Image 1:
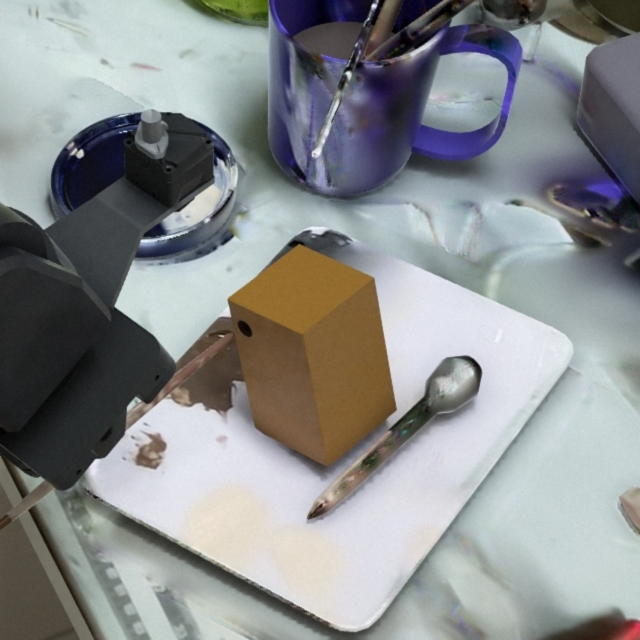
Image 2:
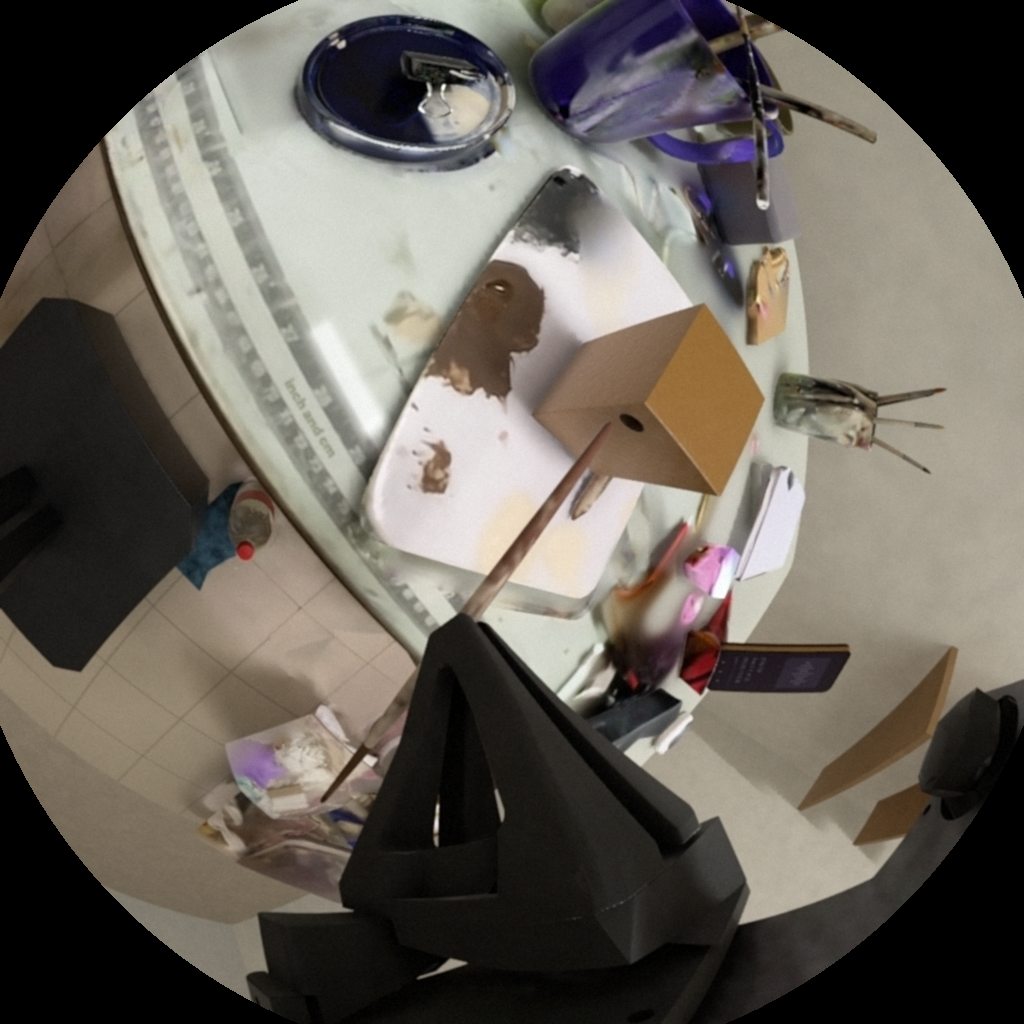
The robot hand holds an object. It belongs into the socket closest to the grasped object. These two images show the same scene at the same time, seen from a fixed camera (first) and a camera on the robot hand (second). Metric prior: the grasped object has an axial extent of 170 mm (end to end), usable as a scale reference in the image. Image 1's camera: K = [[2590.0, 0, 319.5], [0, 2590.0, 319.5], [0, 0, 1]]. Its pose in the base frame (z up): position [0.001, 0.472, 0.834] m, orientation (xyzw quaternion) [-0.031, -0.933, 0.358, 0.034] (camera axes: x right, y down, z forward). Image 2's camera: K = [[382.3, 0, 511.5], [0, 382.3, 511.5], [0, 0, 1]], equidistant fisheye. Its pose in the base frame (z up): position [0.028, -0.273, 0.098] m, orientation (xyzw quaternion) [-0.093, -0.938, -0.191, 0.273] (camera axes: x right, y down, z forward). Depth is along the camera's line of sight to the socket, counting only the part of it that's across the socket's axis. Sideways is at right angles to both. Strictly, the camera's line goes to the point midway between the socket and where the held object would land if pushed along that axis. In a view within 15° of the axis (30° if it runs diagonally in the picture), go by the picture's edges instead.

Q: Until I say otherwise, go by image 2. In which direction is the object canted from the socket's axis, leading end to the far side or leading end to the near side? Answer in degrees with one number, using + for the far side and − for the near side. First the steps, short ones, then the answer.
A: If it were straight, the object would be seen about 66° from end-on
It's seen about 69° from end-on
Its back end leans 69 - 66 = 3° to the far side, so its leading end points to the near side
Final answer: -3
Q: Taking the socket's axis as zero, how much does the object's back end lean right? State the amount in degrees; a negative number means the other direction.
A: -2
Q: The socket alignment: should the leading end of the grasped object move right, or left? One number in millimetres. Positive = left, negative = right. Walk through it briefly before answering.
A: Leading end at x=611, y=423, socket at x=631, y=423
Gap along the axis ≈ 3.7 mm
Pushed straight in, it lands at x=617, y=413
Its miss has a component of 17.1 px left
Scale that way ≈ 3.38 px/mm
Offset = 17.1 / 3.38 = 5.1 mm
Final answer: -5.1
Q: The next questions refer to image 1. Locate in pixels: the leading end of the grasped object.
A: x=232, y=334
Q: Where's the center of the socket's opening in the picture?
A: x=244, y=328
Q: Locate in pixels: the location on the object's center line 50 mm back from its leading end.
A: x=147, y=403
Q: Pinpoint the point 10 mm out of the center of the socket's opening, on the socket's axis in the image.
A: x=228, y=341
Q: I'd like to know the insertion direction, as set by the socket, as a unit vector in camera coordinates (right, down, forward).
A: [0.68, -0.53, 0.51]
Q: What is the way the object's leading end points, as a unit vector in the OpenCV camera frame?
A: [0.68, -0.57, 0.47]
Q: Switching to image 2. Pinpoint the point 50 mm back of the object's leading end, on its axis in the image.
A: x=509, y=562
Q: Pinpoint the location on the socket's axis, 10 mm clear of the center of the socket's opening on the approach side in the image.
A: x=615, y=449
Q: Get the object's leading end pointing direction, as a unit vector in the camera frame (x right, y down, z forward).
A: [0.60, -0.80, 0.03]
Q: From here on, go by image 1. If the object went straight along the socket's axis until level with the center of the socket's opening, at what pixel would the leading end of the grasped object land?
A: x=238, y=329
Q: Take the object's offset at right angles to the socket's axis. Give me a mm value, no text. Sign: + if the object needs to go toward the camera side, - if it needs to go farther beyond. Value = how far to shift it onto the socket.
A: 4.9
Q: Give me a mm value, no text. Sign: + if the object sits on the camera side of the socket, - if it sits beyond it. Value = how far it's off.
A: -4.9
